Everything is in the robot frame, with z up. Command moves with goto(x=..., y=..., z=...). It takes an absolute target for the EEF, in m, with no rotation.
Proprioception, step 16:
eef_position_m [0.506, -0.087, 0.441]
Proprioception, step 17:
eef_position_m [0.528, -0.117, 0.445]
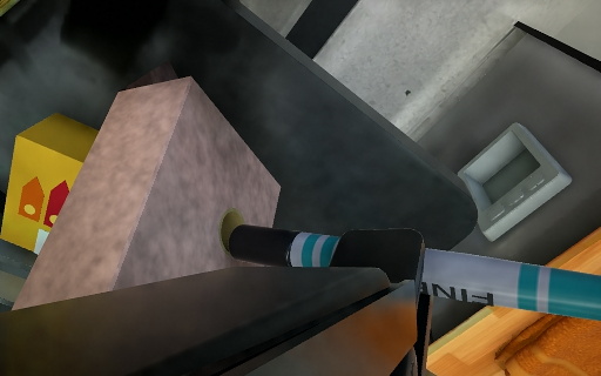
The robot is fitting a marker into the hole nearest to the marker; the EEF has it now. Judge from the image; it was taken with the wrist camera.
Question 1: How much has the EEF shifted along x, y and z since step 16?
[0.022, -0.030, 0.004]
